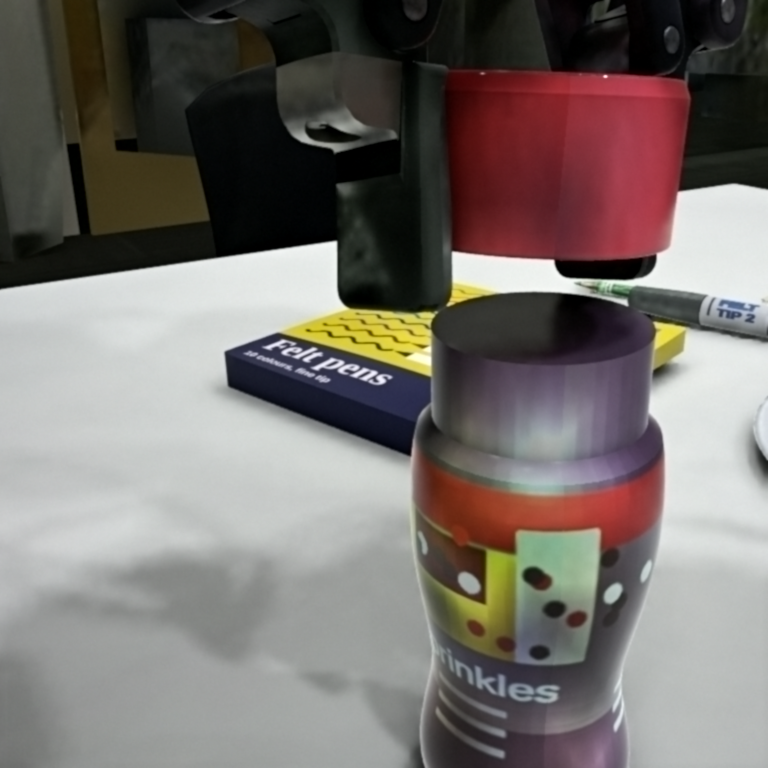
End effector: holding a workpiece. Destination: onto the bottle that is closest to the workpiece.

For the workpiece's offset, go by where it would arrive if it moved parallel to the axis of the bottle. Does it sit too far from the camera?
No.
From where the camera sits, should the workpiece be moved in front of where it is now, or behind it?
behind
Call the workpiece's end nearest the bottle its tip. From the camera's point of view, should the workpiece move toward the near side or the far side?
Toward the far side.
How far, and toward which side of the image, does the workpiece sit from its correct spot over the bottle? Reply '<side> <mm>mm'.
left 3.7mm
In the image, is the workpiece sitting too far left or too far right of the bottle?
Left
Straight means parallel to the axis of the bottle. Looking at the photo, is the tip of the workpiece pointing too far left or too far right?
It's pointing too far left.
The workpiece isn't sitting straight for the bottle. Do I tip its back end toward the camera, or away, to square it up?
Toward
